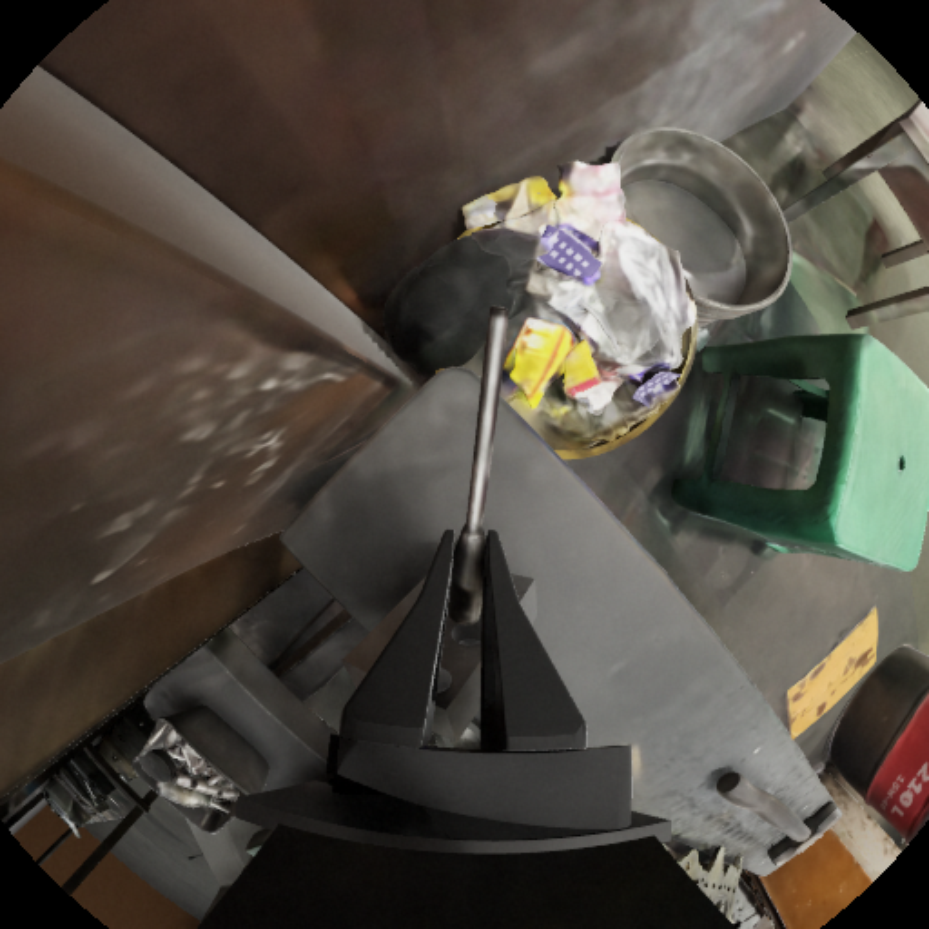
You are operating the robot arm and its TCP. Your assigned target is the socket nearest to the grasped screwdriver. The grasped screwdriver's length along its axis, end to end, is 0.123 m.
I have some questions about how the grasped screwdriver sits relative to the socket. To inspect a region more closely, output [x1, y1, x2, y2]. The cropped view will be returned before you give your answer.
[360, 500, 550, 690]
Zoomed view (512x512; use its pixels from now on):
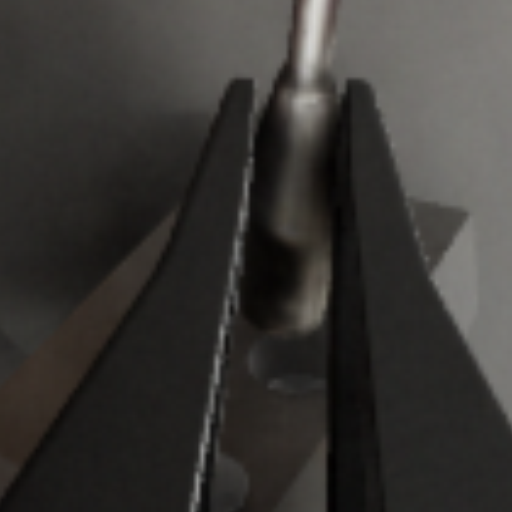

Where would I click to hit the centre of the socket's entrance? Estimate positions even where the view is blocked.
(292, 361)

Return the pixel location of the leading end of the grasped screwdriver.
(278, 306)

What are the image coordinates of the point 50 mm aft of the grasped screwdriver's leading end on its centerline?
(310, 62)

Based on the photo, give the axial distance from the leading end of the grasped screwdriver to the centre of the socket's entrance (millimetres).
9.1 mm

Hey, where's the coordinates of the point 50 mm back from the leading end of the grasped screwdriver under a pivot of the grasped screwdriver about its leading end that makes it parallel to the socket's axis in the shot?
(228, 36)

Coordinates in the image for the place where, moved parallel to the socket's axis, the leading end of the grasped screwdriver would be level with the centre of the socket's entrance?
(285, 345)

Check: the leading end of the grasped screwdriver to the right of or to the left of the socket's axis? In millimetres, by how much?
Left, 0.7 mm

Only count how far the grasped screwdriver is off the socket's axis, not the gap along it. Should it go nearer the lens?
Yes

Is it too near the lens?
No

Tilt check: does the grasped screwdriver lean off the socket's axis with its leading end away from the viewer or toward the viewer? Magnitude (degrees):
Away, 9°

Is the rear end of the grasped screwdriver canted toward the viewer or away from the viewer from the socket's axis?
Toward
